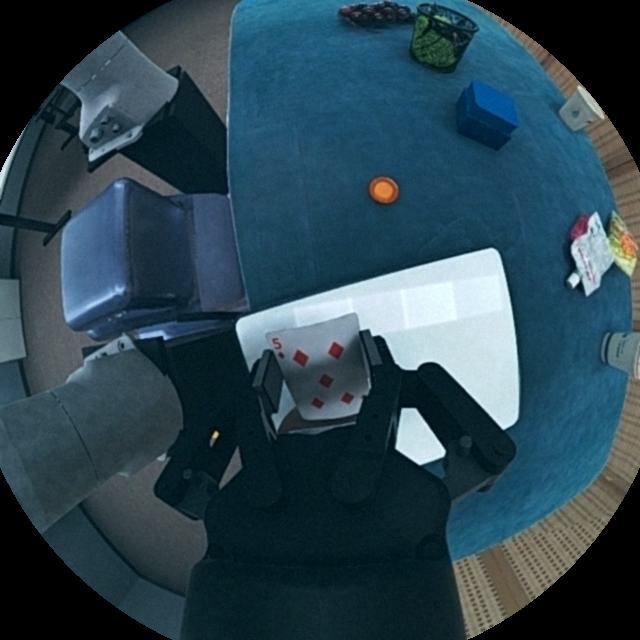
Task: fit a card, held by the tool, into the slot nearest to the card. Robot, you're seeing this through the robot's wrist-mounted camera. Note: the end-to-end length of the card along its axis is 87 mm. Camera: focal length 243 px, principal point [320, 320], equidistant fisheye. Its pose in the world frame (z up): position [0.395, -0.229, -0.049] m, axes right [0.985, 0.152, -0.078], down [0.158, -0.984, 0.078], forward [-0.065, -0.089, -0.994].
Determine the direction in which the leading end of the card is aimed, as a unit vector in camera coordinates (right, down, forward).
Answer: [0.22, 0.84, 0.49]
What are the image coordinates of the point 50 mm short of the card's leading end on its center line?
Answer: [324, 371]
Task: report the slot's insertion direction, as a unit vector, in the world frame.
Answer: [0.34, -0.86, -0.38]
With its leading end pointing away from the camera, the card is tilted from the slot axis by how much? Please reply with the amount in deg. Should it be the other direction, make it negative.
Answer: 4
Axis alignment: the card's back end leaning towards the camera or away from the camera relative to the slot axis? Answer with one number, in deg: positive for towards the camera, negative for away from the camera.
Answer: 4
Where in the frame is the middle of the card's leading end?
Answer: [337, 416]
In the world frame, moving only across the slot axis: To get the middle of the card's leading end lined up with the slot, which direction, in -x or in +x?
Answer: -x
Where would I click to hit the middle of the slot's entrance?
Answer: [330, 430]
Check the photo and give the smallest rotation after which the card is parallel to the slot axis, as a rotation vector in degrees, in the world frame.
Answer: [-4, -1, 0]
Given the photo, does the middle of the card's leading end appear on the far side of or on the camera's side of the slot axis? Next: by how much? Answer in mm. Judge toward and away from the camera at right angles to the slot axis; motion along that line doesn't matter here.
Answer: Far side, 6 mm
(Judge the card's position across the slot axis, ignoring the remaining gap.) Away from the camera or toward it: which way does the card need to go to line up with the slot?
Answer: toward
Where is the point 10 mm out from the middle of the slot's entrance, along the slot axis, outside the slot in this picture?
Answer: [327, 422]
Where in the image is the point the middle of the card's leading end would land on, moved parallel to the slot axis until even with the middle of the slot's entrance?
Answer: [339, 422]
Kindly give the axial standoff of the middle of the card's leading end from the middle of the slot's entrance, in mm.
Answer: 8 mm
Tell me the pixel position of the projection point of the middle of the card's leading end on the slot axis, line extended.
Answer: [328, 424]
